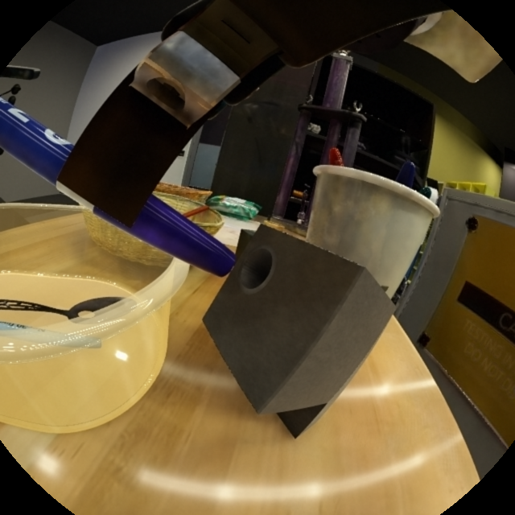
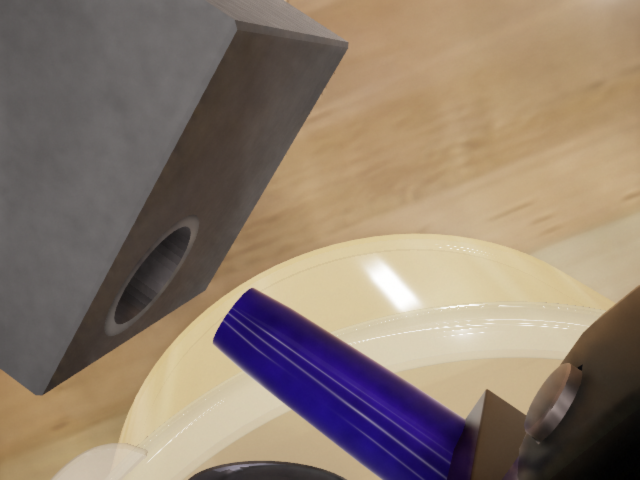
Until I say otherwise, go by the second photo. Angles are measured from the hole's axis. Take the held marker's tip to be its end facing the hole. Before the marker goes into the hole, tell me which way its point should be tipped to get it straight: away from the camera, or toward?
Toward
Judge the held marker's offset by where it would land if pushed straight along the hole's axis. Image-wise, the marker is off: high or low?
High
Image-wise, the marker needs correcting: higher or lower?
Lower
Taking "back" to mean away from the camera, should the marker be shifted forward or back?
forward
